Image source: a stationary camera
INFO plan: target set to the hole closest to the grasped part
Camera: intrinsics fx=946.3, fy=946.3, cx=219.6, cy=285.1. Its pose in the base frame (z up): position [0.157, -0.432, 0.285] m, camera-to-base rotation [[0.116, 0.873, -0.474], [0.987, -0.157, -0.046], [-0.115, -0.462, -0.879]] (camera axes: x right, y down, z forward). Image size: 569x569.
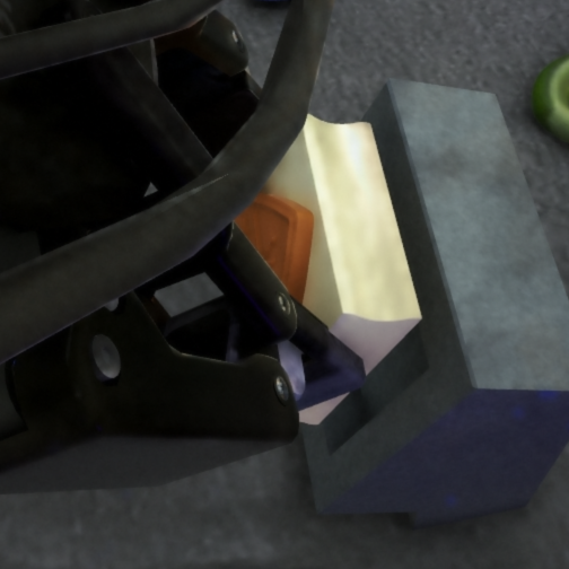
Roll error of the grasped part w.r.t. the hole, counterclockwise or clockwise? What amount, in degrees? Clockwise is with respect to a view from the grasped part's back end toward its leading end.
Counterclockwise, 1°
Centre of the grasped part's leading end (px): (344, 278)
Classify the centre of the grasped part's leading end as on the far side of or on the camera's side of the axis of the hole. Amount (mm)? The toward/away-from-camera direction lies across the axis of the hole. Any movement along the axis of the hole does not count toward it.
Camera's side, 13.7 mm
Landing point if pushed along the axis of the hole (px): (382, 281)
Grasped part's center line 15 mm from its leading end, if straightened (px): (284, 274)
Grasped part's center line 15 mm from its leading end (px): (284, 273)
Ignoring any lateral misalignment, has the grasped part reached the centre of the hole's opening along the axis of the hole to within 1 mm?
No
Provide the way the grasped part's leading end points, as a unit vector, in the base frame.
[0.02, 0.90, -0.44]
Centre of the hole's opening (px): (353, 319)
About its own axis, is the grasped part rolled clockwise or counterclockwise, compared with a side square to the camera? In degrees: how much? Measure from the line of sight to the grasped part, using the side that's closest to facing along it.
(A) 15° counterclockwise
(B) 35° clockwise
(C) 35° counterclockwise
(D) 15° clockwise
C
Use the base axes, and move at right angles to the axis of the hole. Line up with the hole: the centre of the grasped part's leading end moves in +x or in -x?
+x
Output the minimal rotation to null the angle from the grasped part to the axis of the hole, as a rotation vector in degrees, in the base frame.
[0, 0, 1]
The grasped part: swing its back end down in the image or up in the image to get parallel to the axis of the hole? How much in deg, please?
Down, 1°
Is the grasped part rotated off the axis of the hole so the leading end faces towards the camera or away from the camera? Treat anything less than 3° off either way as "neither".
neither
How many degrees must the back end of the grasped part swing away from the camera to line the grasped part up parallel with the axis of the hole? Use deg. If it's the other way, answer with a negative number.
0
